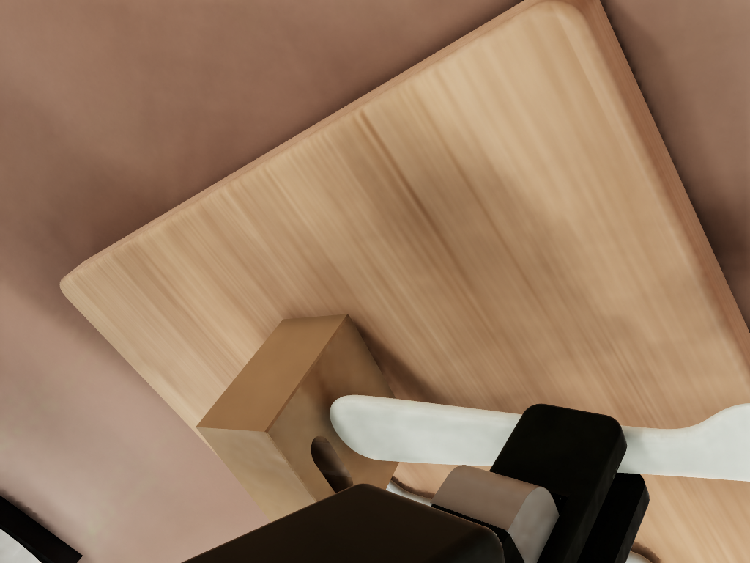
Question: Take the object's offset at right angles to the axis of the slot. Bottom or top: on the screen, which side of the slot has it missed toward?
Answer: top
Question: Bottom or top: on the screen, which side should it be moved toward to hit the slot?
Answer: bottom
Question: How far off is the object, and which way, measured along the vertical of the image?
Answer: 12 mm toward the top
